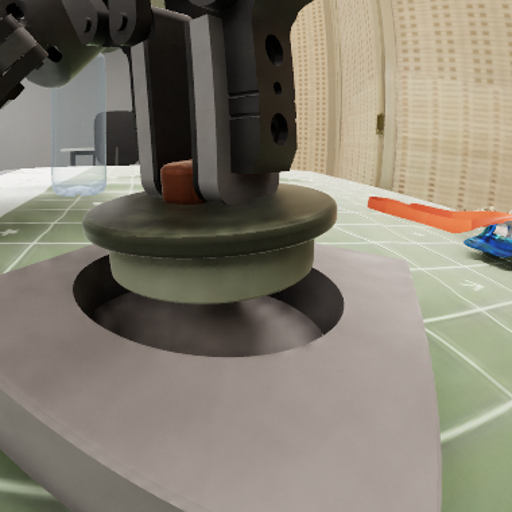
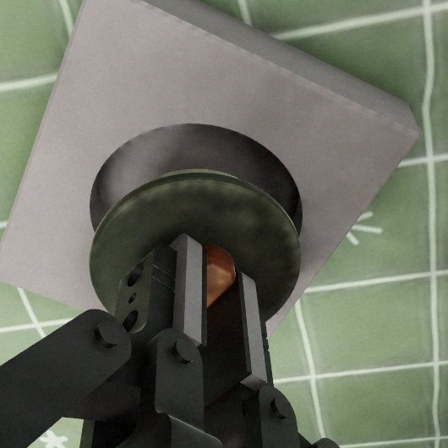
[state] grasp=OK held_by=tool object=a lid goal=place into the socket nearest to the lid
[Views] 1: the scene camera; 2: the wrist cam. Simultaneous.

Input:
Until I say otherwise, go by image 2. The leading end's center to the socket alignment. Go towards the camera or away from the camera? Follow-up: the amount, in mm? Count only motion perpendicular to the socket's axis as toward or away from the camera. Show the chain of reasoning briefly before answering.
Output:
Image 2: leading end at (194, 240), socket at (196, 218)
Image 1: leading end at (212, 258), socket at (209, 279)
Let g be the gap along the axis, d the offset away from image 2's camera, and s the offset to the right in image 2
s ≈ 0.4 mm
In image 2 it looks 6.4 mm out along the axis: 0.59 g + 0.81 d = 6.4
In image 1 it looks 5.3 mm out along the axis: 0.93 g + 0.37 d + 0.04 s = 5.3
Solving: g = 3.6 mm, d = 5.3 mm
=> 5.3 mm towards
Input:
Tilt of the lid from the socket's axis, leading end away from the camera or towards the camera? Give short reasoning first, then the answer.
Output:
Leading end at (194, 240)
10 mm back along its center line: (196, 261)
If it were straight, that would be at (192, 262)
The difference has a component of 1.2 px towards the camera
At about 2.72 px/mm, that's 1.2 / 2.72 = 0.4 mm
Its back end leans asin(0.4 / 10) = 2° that way, so its leading end points away from the camera
=> away
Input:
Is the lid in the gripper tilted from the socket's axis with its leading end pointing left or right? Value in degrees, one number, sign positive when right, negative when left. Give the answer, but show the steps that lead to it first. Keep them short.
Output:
Leading end at (194, 240)
10 mm back along its center line: (196, 261)
If it were straight, that would be at (192, 262)
The difference has a component of 3.8 px right
At about 3.54 px/mm, that's 3.8 / 3.54 = 1.1 mm
Its back end leans asin(1.1 / 10) = 6° that way, so its leading end points left
=> -6
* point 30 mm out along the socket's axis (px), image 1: (216, 147)
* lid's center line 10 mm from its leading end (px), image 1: (209, 217)
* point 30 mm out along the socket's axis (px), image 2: (187, 287)
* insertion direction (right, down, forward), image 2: [0.03, -0.58, 0.81]
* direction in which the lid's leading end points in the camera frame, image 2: [-0.09, -0.56, 0.83]
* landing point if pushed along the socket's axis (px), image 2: (195, 233)
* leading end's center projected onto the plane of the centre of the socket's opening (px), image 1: (211, 271)
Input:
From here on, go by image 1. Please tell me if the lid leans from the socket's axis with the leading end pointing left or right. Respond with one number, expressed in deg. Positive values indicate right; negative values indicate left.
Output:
6
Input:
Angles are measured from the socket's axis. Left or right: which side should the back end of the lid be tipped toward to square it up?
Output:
Right
